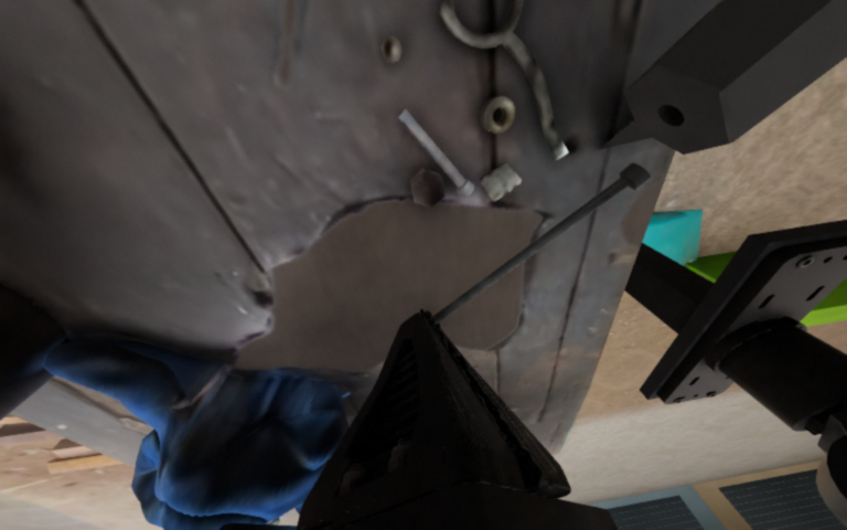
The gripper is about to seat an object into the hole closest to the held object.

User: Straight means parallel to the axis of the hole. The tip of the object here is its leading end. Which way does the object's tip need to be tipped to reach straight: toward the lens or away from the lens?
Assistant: Away from the lens, by 3°.

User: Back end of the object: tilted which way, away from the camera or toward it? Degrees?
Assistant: Away from the camera, 3°

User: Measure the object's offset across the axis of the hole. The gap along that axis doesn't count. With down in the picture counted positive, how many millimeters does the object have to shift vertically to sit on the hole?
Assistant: -7.2 mm

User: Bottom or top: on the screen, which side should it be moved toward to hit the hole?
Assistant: top

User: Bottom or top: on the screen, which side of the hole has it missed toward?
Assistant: bottom

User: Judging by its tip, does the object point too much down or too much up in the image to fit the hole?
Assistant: down

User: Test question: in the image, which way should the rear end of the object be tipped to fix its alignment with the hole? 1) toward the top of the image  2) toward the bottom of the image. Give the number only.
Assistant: 2

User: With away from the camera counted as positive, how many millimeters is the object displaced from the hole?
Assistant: -2.5 mm

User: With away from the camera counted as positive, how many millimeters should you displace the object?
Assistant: 2.5 mm

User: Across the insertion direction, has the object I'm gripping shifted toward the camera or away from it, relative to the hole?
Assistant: It has shifted toward the camera.
